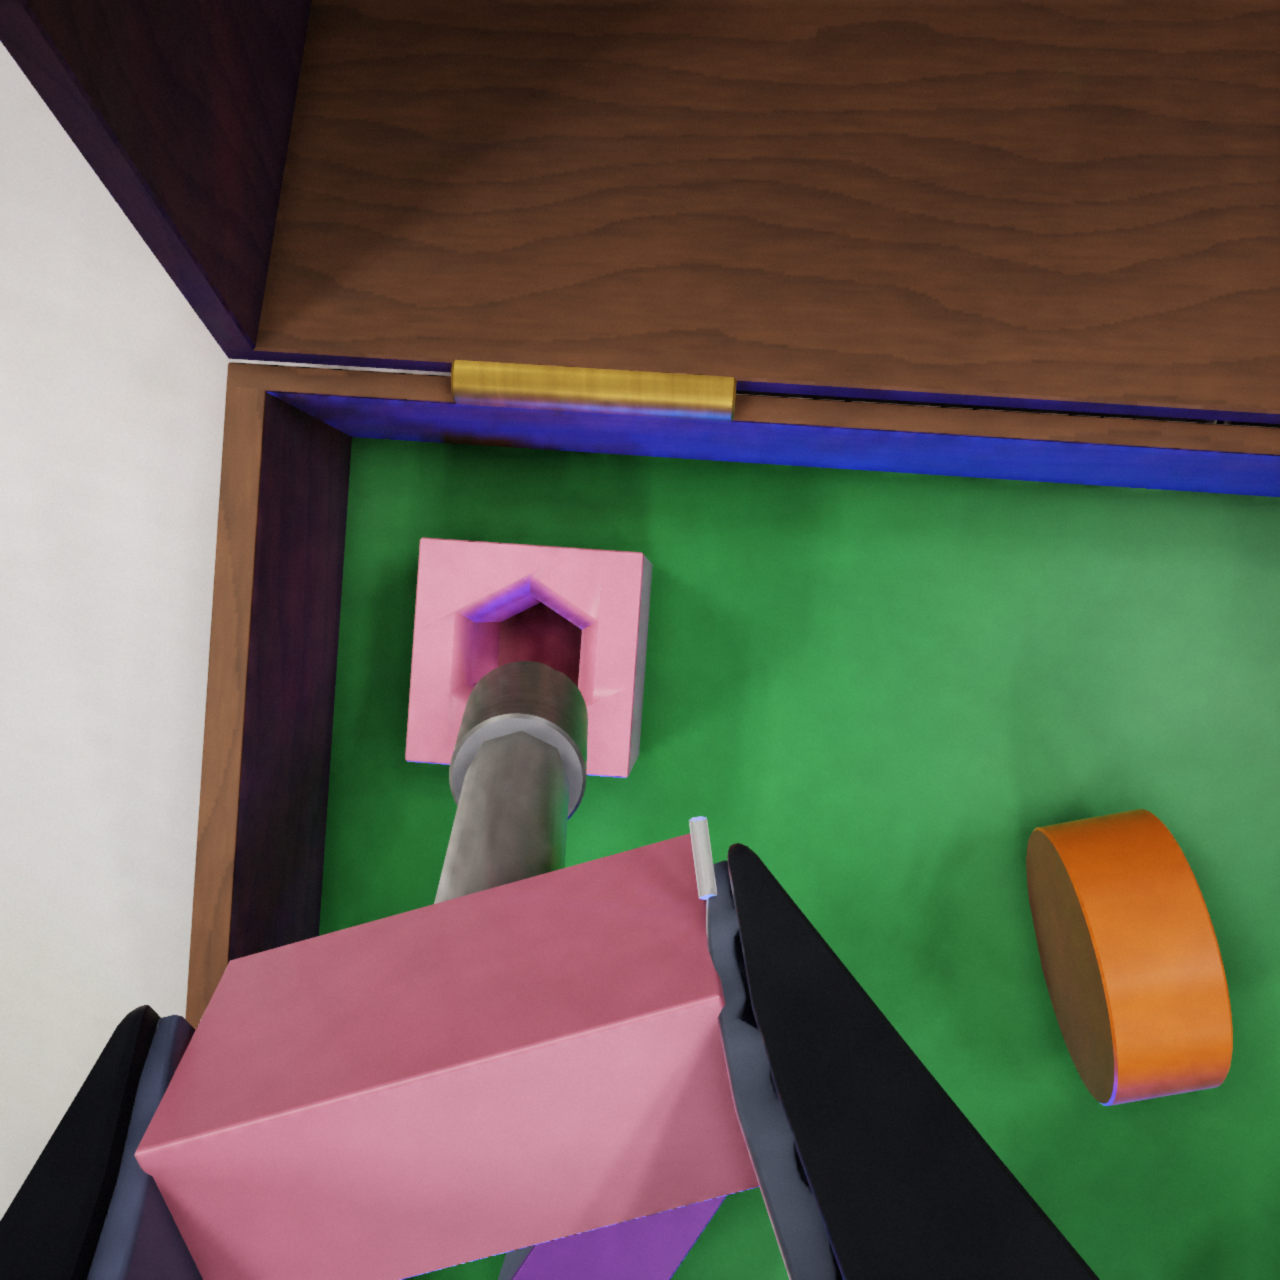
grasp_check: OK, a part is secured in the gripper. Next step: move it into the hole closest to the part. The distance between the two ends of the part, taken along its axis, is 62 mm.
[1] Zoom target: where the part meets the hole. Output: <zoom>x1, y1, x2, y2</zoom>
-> <zoom>370, 520, 830, 980</zoom>
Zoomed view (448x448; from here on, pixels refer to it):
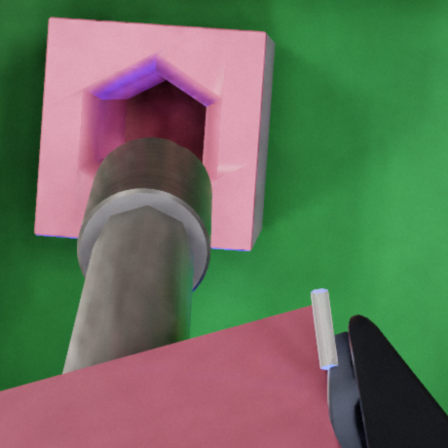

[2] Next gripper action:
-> Swing the part's tail end 4° left and 17° toward the top of the picture, pivoting on its leading end. Move the part 4.3 mm left and 4.8 mm toward the top of the picture. Then slide it straight in.
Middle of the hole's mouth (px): (149, 134)
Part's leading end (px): (152, 193)
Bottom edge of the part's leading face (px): (153, 248)
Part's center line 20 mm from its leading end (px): (139, 282)
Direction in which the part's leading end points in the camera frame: [-0.03, -0.30, 0.95]
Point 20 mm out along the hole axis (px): (124, 139)

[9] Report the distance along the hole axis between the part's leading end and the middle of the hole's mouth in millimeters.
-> Can't tell exactly from nearly end-on: roughly 26 to 43 mm. A side view would help.
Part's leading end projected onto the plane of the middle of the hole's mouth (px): (185, 174)
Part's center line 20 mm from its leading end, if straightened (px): (119, 210)
